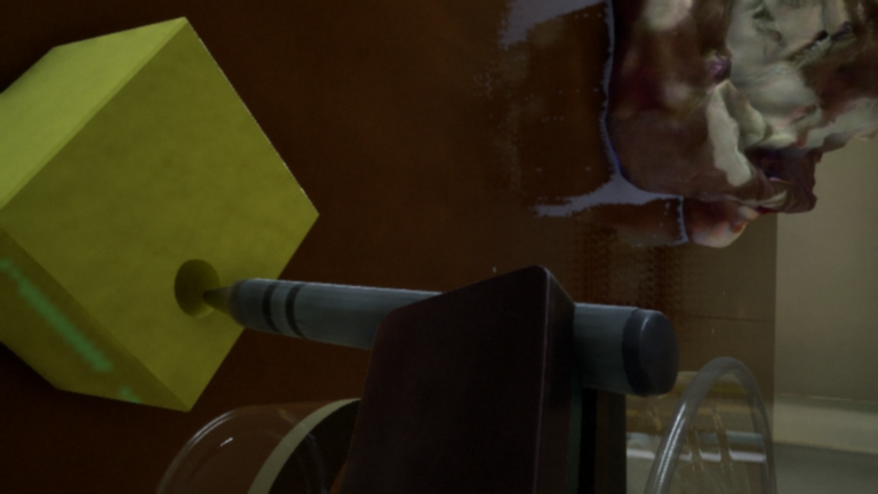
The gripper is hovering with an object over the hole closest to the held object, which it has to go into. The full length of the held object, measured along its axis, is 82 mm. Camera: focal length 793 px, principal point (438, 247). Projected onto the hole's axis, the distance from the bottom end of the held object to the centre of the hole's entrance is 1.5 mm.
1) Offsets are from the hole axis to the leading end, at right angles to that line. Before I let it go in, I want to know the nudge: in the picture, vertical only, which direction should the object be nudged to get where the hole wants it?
Up
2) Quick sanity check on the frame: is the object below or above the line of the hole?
Below
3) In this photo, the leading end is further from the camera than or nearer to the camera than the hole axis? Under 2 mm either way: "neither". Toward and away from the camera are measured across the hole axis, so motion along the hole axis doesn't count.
neither
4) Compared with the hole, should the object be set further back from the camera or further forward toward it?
Further forward
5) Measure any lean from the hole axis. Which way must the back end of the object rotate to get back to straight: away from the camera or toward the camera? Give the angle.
Away from the camera, 11.5°
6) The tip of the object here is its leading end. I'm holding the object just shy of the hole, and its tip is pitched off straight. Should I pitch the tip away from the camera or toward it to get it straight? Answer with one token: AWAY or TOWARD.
TOWARD
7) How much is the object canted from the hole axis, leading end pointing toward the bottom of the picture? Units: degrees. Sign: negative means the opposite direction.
-1.4
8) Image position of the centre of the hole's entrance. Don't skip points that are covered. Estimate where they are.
(198, 287)
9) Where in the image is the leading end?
(208, 297)
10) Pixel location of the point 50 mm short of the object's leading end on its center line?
(423, 320)
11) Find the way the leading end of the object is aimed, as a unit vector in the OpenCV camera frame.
[-0.71, -0.01, 0.70]
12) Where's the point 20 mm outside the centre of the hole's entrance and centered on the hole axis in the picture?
(288, 291)
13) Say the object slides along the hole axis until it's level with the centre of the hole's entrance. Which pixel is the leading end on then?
(202, 297)
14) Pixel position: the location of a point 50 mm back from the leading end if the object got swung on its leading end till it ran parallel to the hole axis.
(473, 312)
